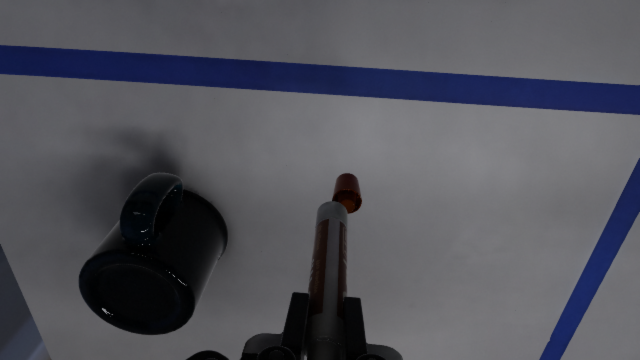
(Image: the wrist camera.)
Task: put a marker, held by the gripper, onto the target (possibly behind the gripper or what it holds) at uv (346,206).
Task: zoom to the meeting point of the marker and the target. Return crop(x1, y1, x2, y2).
crop(290, 180, 390, 280)
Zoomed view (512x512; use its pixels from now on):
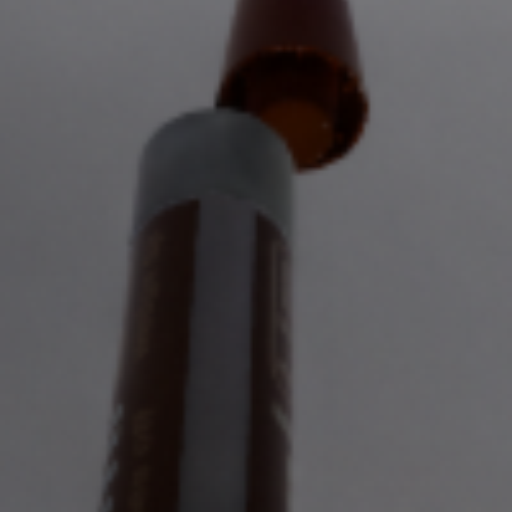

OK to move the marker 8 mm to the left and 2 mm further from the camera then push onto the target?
No. That move goes the wrong way. Shift the marker 8 mm to the right and 2 mm further from the camera. Then slide it straight on.

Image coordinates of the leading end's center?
(216, 173)

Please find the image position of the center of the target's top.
(291, 135)

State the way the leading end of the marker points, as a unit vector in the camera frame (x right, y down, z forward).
[0.06, -0.49, 0.87]

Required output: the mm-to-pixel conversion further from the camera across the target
7.2

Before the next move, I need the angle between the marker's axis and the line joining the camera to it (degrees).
34 degrees

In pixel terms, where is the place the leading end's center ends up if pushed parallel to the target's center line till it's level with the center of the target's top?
(219, 115)
